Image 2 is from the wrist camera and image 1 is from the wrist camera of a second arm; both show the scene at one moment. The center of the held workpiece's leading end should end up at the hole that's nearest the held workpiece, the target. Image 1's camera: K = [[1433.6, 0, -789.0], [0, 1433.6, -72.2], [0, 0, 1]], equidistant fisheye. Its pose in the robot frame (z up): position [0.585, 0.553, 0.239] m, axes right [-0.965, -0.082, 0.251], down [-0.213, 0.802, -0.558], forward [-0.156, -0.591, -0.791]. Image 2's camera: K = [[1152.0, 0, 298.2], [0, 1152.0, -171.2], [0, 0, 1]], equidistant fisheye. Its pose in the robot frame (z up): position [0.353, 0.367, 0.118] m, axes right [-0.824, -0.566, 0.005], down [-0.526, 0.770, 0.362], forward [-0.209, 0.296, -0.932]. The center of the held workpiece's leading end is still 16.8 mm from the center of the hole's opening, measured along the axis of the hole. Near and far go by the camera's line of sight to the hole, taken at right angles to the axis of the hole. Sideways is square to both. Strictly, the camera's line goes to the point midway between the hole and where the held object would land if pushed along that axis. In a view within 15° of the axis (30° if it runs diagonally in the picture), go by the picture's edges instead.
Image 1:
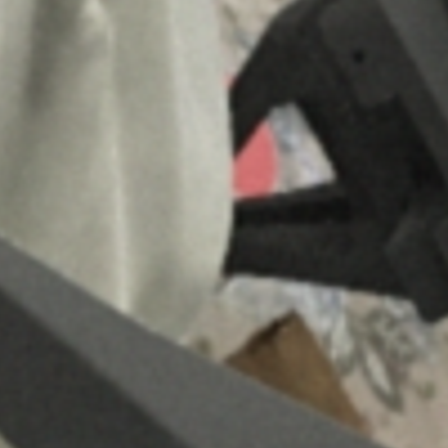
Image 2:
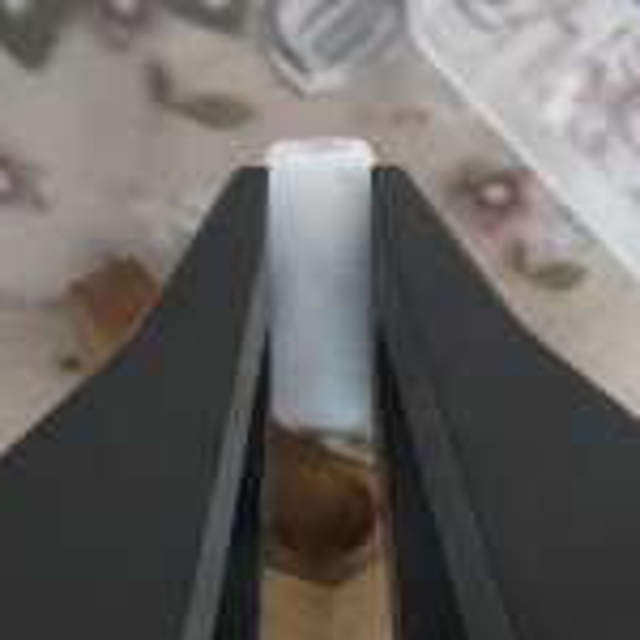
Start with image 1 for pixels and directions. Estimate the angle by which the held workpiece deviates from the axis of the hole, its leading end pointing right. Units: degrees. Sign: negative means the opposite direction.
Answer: +22
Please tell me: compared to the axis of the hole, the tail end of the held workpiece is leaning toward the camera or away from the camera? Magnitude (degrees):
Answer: 15° away
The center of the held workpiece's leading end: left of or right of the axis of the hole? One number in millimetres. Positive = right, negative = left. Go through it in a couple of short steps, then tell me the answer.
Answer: Leading end at (230, 278), hole at (267, 334)
Gap along the axis ≈ 16.8 mm
Pushed straight in, it lands at (265, 335)
Its miss has a component of 1.8 px left
Scale that way ≈ 4.19 px/mm
Offset = 1.8 / 4.19 = 0.4 mm
=> -0.4
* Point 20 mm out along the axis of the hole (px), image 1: (225, 266)
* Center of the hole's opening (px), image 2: (321, 513)
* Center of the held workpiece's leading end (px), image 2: (321, 417)
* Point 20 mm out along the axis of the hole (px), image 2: (324, 399)
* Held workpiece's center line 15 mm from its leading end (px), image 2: (320, 278)
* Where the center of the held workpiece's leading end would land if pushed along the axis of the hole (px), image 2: (318, 510)
